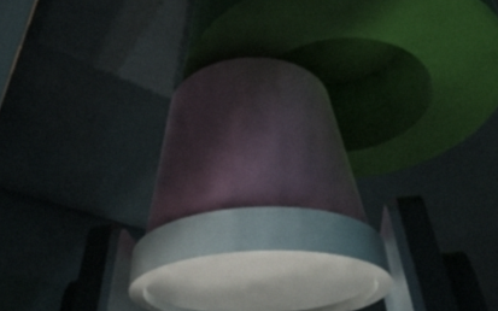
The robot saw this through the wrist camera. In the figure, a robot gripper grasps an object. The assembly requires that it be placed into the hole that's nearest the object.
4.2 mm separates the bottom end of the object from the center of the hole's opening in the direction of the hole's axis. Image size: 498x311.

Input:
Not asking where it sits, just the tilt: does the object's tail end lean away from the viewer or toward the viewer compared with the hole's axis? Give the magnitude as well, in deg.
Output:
away, 1.4°
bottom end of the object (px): [249, 112]
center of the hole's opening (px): [336, 104]
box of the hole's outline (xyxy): [247, 38, 432, 152]
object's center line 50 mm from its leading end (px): [259, 295]
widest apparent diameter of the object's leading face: 160 px
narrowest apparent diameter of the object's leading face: 97 px
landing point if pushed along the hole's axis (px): [249, 100]
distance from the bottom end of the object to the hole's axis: 24.4 mm
